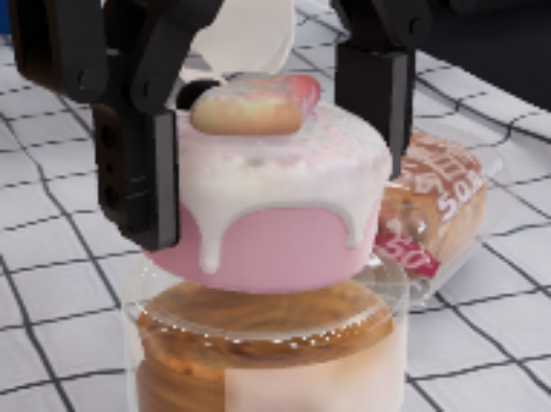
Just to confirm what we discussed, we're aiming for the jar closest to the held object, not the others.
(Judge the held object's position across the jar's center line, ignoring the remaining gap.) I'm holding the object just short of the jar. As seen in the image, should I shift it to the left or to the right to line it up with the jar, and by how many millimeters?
To the right, 2.2 mm
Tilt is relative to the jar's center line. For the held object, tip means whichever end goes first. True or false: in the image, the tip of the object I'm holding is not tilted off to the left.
False
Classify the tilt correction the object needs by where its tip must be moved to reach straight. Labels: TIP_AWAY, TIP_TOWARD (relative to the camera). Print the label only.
TIP_AWAY
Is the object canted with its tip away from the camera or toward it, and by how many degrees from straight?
Tip toward the camera, 3°
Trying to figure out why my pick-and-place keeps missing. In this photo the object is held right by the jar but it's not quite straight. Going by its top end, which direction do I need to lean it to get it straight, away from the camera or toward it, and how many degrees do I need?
Toward the camera, 3°
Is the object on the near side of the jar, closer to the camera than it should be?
No
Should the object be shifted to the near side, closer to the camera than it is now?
Yes
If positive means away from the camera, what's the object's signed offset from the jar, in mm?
+3.9 mm
